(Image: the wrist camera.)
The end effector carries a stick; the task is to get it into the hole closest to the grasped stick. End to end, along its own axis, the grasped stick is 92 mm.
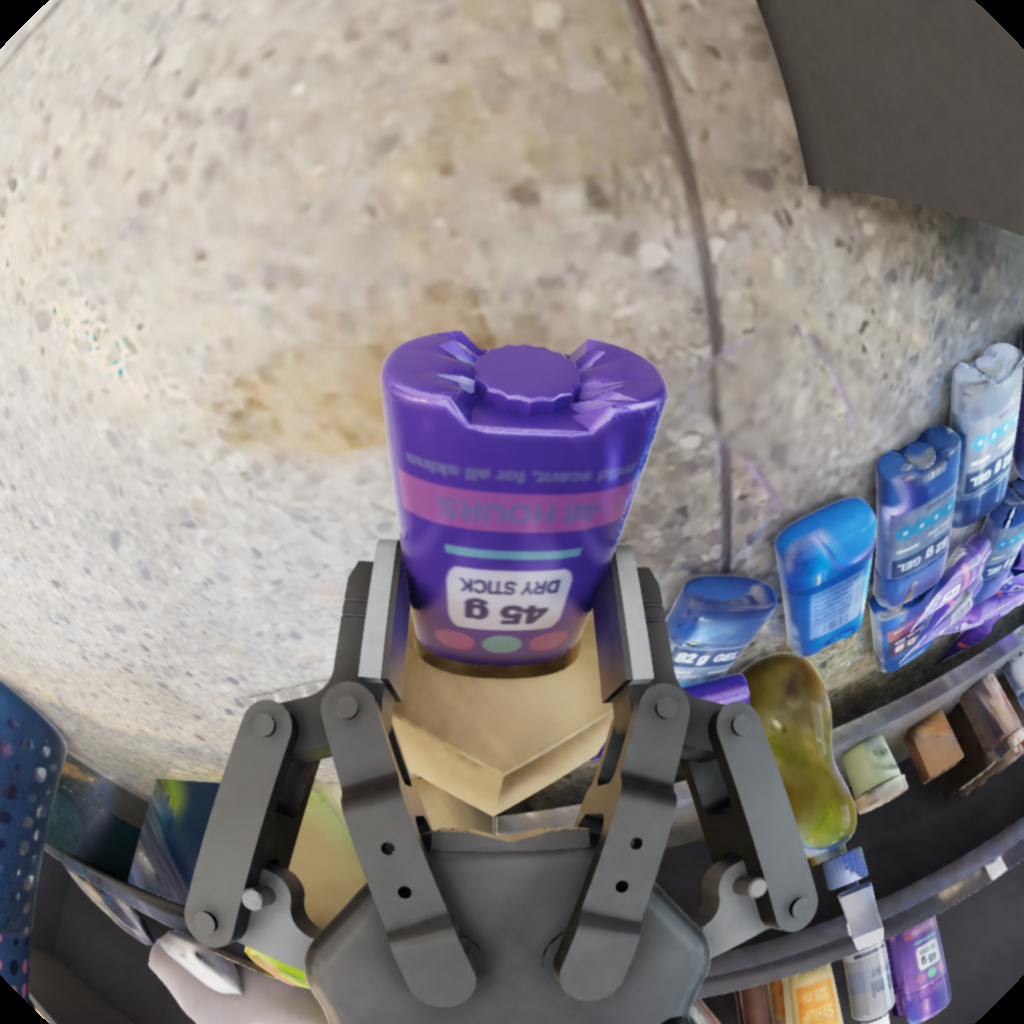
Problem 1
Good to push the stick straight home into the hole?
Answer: No. Swing the stick's tail end 9° away from the viewer, pivoting on its leading end. Move the stick 2.4 mm toward the viewer. Then slide it straight in.

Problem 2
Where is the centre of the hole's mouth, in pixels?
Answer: [497, 639]

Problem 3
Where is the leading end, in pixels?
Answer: [498, 625]

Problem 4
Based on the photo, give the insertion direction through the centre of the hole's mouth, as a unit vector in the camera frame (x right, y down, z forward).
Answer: [-0.09, 0.78, 0.62]

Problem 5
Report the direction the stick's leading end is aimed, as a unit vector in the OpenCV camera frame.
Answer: [-0.08, 0.67, 0.74]

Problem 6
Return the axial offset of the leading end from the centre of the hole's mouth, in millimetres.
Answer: 4.5

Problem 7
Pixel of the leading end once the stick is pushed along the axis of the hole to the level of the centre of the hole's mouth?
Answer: [497, 633]

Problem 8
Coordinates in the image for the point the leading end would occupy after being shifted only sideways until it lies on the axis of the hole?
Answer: [499, 631]
